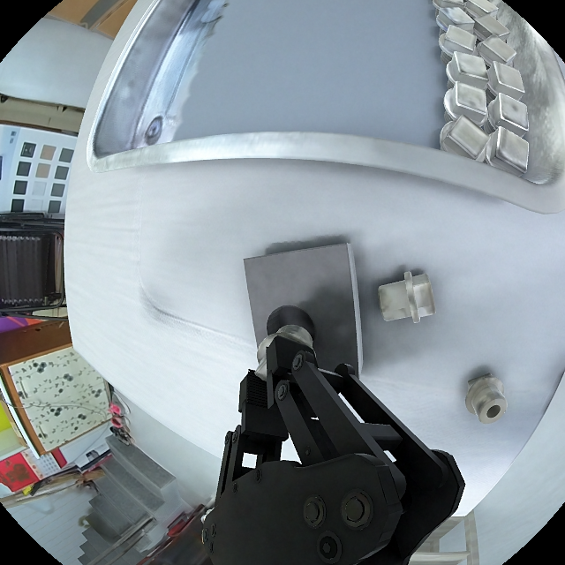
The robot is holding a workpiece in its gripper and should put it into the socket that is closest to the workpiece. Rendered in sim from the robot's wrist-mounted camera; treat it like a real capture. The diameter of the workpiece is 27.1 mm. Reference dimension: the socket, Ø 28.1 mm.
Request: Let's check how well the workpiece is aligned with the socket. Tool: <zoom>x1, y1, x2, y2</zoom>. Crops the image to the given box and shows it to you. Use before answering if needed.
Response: <zoom>240, 280, 370, 410</zoom>
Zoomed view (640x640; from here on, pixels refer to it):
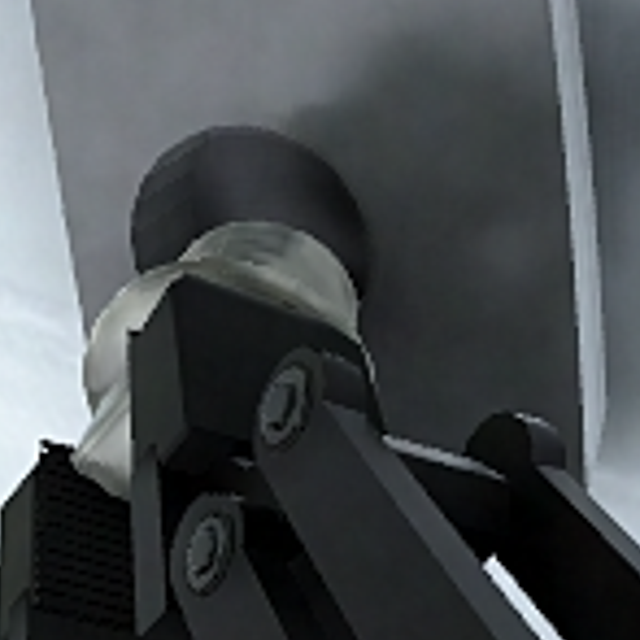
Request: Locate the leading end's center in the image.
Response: (265, 299)
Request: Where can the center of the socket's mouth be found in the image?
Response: (246, 249)
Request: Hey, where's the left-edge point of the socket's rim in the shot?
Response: (130, 234)
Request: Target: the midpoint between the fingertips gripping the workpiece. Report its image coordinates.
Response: (165, 383)
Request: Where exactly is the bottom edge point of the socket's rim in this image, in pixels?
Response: (245, 366)
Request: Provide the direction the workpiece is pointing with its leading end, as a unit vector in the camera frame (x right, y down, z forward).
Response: [0.24, -0.30, 0.92]
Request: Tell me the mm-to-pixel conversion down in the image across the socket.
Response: 8.5
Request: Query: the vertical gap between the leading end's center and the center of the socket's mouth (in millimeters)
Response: 7.5 mm
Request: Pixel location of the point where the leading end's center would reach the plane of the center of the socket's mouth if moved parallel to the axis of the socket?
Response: (288, 276)
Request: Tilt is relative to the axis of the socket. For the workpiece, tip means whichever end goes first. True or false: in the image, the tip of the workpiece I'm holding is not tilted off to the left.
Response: False
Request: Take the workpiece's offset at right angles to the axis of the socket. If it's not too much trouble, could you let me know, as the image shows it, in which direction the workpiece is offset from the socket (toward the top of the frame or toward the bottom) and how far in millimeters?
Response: Toward the bottom of the frame, 2.5 mm
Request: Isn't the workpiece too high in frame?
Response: No
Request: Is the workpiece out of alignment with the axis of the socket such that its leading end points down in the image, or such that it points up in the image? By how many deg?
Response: Up, 10°
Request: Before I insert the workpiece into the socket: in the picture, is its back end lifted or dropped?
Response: Dropped
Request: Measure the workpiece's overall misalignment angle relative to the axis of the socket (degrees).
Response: 12°
